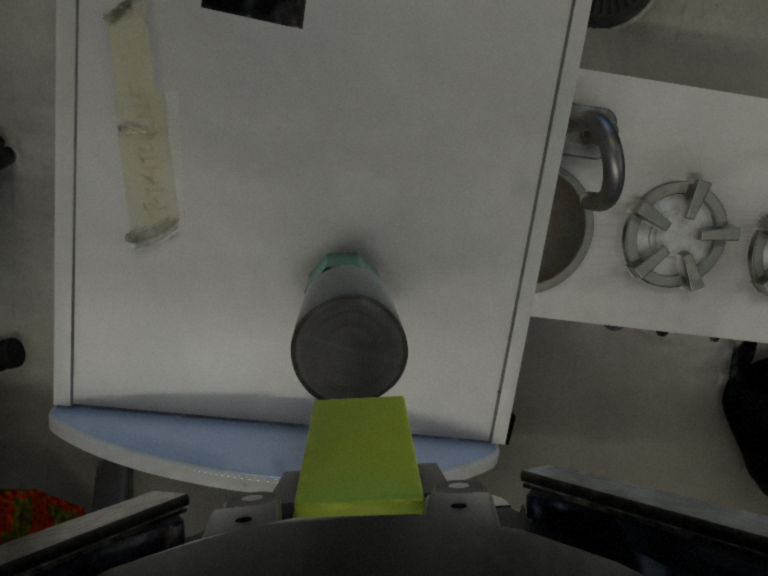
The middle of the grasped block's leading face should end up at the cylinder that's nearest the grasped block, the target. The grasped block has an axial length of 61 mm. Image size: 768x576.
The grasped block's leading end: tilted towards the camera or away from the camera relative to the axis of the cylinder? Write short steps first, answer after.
If it were straight, the grasped block would be seen about 28° from end-on
It's seen about 26° from end-on
Its back end leans 28 - 26 = 2° towards the camera, so its leading end points away from the camera
Answer: Away
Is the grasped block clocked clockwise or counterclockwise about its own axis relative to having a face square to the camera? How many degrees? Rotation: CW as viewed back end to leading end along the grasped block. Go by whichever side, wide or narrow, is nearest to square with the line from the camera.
Counterclockwise, 2°
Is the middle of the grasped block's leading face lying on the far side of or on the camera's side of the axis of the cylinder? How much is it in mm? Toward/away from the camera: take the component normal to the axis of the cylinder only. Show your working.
Leading end at [361, 439], cylinder at [349, 351]
Gap along the axis ≈ 28.6 mm
Pushed straight on, it lands at [358, 402]
Its miss has a component of 51.2 px away from the camera
Scale that way ≈ 2.49 px/mm
Offset = 51.2 / 2.49 = 20.6 mm
Answer: Far side, 20.6 mm
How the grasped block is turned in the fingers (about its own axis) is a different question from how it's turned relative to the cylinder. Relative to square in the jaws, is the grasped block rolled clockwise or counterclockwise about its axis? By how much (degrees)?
0°
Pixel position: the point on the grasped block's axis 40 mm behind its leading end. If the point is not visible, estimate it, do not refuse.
[361, 508]
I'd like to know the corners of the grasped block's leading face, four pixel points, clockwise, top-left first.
[314, 399], [404, 394], [406, 477], [319, 482]
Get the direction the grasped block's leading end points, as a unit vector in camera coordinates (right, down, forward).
[-0.04, -0.20, 0.98]
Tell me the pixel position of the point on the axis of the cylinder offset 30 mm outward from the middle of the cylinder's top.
[350, 383]
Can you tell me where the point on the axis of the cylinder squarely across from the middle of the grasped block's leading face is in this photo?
[350, 381]
